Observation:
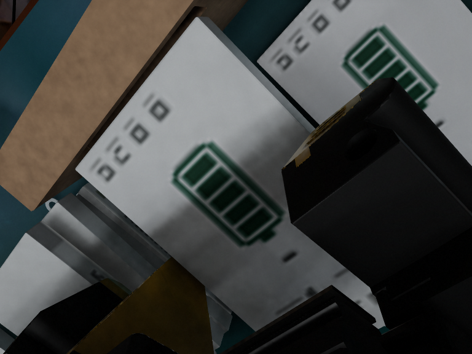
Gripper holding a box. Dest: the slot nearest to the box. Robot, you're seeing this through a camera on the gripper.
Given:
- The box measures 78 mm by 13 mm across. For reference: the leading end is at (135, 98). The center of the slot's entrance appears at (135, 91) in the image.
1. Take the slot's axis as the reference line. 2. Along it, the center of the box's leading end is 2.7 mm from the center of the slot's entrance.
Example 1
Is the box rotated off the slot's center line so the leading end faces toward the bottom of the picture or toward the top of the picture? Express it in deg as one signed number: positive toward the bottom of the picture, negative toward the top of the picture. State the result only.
0

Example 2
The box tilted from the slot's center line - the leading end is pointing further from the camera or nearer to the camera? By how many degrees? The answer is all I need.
0 degrees

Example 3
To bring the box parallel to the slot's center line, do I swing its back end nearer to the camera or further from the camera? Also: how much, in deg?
0 degrees

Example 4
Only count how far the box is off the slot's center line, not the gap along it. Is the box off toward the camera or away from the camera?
toward the camera

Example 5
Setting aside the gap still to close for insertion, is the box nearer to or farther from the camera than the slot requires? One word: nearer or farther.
nearer
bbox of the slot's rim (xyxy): [73, 6, 207, 164]
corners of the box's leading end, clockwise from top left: (196, 15), (207, 15), (91, 158), (73, 169)
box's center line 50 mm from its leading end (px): (230, 190)
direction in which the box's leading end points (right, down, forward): [-0.71, -0.69, -0.14]
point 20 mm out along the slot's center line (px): (173, 127)
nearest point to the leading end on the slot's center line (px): (140, 96)
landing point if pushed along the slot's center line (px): (130, 93)
